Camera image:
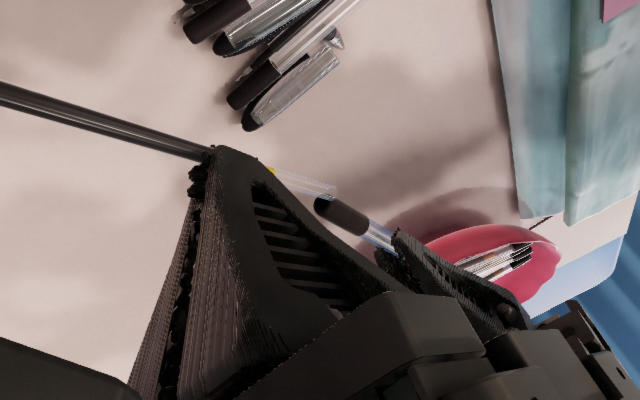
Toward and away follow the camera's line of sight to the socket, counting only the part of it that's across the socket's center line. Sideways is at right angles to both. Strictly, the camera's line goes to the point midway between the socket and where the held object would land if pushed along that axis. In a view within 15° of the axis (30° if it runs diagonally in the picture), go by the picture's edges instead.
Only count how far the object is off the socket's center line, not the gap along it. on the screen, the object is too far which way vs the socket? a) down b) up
b
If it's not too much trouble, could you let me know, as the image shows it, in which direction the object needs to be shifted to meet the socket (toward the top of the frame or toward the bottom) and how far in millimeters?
Toward the bottom of the frame, 5 mm
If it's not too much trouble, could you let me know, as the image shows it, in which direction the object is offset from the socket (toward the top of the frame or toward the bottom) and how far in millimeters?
Toward the top of the frame, 5 mm
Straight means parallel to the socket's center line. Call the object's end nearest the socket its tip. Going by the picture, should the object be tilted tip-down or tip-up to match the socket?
tip-down
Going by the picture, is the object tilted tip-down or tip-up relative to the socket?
tip-up
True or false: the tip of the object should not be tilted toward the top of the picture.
True
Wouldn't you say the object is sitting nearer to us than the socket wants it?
Yes
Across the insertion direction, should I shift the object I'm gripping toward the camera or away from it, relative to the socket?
I should shift it away from the camera.
